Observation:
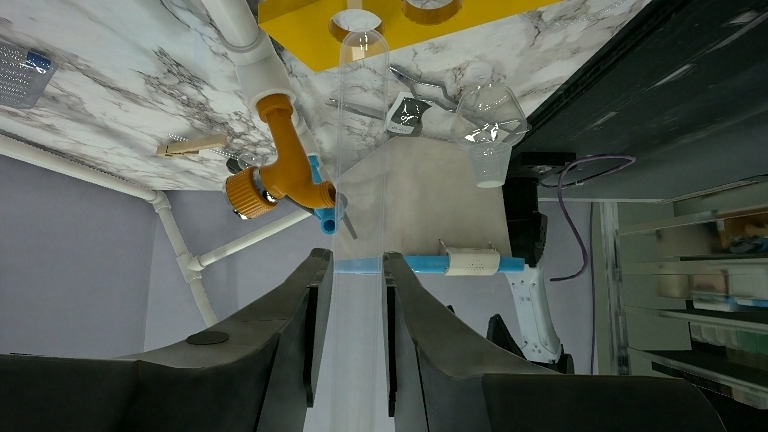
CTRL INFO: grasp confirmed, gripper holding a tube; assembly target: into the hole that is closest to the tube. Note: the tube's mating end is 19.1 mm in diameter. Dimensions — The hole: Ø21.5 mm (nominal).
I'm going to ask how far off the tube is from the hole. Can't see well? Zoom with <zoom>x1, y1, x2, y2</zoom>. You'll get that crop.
<zoom>220, 0, 500, 280</zoom>
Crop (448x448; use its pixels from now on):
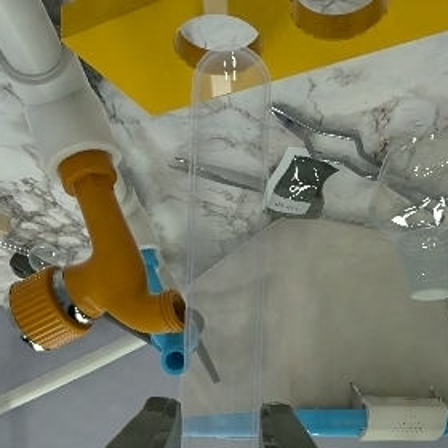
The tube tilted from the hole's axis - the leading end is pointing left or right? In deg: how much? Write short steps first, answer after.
Leading end at (233, 47)
50 mm back along its center line: (226, 253)
If it were straight, that would be at (231, 243)
The difference has a component of 4.5 px left
At about 4.15 px/mm, that's 4.5 / 4.15 = 1.1 mm
Its tail end leans asin(1.1 / 50) = 1° that way, so its leading end points right
Final answer: right, 1 deg
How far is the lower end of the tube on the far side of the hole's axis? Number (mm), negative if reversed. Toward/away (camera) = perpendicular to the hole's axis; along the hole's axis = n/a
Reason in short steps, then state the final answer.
Leading end at (233, 47), hole at (218, 47)
Gap along the axis ≈ 3.4 mm
Pushed straight in, it lands at (233, 35)
Its miss has a component of 12.7 px to the near side
Scale that way ≈ 2.74 px/mm
Offset = 12.7 / 2.74 = 4.6 mm
Final answer: -4.6
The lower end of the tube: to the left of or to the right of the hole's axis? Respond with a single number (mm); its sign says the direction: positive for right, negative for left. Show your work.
Leading end at (233, 47), hole at (218, 47)
Gap along the axis ≈ 3.4 mm
Pushed straight in, it lands at (233, 35)
Its miss has a component of 14.5 px right
Scale that way ≈ 4.02 px/mm
Offset = 14.5 / 4.02 = 3.6 mm
Final answer: 3.6
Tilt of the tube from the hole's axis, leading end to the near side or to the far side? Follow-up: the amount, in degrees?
near side, 13 deg
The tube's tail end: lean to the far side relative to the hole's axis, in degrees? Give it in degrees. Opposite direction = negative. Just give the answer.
13
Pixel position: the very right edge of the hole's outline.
(262, 49)
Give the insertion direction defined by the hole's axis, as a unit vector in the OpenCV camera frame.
[0.00, -0.99, 0.16]
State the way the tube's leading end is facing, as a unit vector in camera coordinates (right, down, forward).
[0.04, -1.00, -0.07]
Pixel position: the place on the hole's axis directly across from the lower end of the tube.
(218, 59)
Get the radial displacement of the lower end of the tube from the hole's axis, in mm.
5.9 mm
